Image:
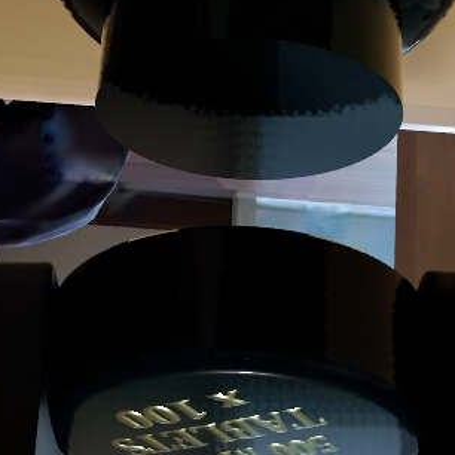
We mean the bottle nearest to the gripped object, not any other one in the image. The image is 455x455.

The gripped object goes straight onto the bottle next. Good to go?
No. Swing the gripped object's back end 10 degrees away from the camera, pivoting on its leading end. Move the gripped object 17.2 mm towards the camera. Then guide it straight on.
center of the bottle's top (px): (248, 118)
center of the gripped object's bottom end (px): (238, 319)
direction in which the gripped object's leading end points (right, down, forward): [0.05, -0.83, 0.55]
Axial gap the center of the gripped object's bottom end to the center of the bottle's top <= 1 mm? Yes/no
no
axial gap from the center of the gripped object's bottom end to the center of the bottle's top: 15.6 mm
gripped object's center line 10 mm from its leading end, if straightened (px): (235, 411)
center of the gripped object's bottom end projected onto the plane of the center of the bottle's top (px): (244, 187)
